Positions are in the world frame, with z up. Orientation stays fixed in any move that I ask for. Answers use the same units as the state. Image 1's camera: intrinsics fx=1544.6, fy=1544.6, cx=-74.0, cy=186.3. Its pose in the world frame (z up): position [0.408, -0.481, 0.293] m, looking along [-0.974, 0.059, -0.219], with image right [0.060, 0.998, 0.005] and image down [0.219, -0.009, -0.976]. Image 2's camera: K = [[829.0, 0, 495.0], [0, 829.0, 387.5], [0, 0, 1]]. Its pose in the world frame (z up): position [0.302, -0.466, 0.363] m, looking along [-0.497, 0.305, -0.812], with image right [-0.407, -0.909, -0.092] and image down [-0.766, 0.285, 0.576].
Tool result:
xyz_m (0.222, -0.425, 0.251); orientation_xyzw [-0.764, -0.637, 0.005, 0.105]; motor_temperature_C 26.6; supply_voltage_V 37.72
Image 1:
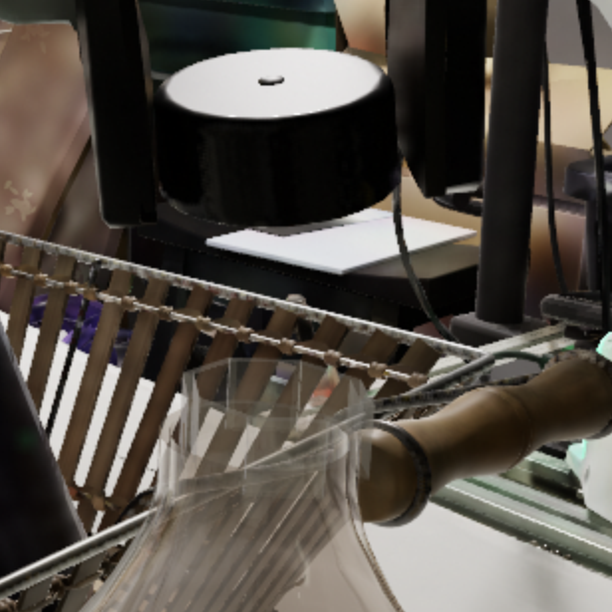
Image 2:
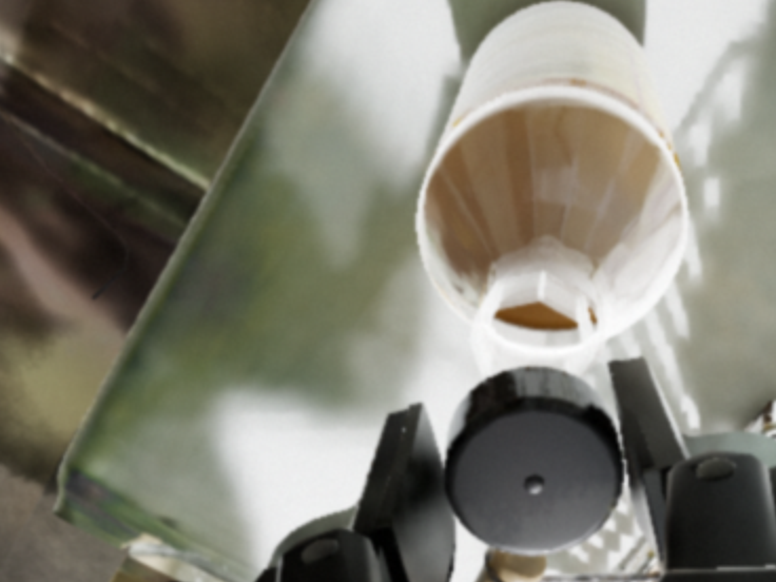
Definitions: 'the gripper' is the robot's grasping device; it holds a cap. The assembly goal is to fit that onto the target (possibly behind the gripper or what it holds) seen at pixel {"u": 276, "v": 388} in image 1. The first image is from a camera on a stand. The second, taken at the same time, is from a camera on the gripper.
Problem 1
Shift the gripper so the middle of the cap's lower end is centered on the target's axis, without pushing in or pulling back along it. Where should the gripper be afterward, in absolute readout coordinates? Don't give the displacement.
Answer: (0.225, -0.425, 0.251)

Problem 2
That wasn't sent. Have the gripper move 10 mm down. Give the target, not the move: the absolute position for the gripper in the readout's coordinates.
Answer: (0.222, -0.425, 0.241)
